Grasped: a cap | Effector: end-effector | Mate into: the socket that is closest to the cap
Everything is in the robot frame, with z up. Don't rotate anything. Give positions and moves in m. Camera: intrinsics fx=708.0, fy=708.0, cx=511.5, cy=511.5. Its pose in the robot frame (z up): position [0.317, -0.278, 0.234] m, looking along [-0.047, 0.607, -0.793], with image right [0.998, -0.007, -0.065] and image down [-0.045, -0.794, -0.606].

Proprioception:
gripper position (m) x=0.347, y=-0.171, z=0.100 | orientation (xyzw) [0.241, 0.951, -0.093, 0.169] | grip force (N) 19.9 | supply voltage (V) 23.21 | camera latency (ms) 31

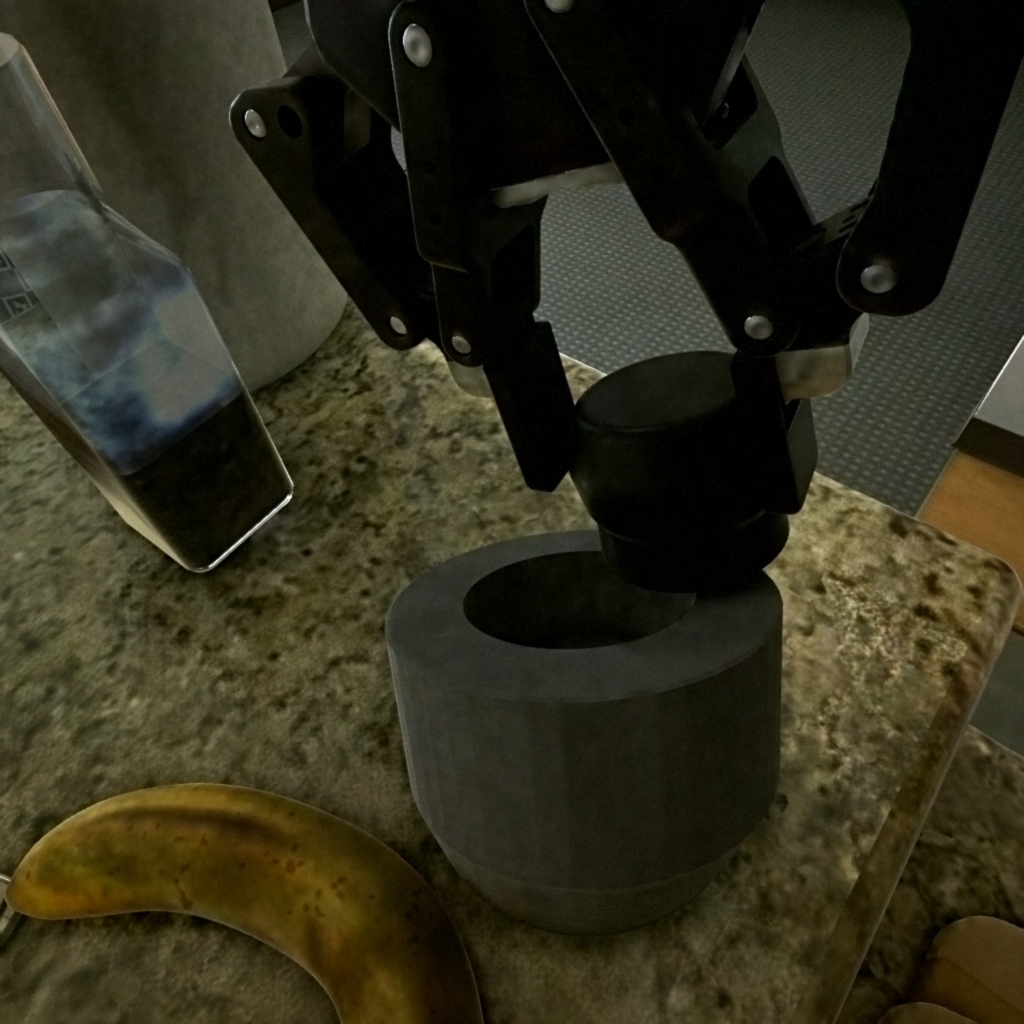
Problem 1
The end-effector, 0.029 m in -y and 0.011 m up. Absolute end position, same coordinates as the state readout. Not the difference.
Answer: x=0.347, y=-0.200, z=0.111
